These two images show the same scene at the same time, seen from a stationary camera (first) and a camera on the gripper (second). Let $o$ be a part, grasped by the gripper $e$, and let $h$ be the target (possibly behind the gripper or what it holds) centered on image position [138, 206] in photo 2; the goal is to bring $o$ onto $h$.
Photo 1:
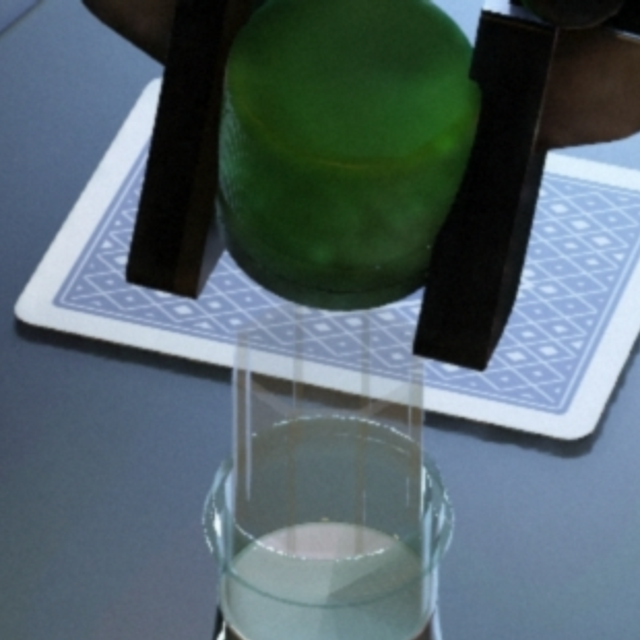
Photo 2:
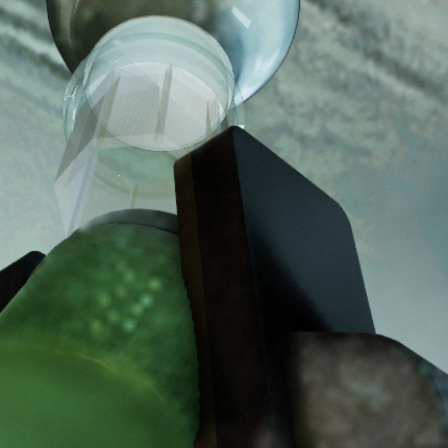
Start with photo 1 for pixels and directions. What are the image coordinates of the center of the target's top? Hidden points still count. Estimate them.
(330, 356)
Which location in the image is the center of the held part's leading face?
(337, 212)
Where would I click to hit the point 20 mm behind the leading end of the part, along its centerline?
(352, 89)
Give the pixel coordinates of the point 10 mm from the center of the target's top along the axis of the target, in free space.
(329, 279)
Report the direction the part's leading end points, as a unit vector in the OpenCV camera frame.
[-0.09, 0.56, 0.82]
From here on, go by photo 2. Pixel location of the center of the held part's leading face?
(157, 311)
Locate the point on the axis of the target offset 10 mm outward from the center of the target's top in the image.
(129, 257)
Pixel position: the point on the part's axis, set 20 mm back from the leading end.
(82, 440)
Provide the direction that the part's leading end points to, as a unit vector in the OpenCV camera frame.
[0.30, -0.39, 0.87]
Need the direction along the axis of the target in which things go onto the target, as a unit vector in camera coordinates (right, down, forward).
[0.05, -0.50, 0.87]
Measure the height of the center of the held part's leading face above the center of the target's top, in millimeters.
15 mm
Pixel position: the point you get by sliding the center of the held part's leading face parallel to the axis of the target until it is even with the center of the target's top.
(167, 231)
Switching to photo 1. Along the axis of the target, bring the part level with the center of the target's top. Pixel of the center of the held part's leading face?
(337, 325)
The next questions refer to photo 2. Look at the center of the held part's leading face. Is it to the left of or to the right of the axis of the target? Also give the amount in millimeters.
right, 4 mm
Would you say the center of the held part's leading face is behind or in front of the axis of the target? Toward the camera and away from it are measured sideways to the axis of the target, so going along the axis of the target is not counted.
behind
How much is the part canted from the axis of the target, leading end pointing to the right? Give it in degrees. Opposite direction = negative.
15.2
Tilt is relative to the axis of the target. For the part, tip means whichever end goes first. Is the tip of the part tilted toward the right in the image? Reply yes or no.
yes
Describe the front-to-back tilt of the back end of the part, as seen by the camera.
Leaning toward the camera
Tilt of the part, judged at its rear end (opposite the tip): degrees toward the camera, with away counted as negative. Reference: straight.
3.6°
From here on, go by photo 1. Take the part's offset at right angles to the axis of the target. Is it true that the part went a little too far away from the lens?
Yes
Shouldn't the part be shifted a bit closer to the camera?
Yes
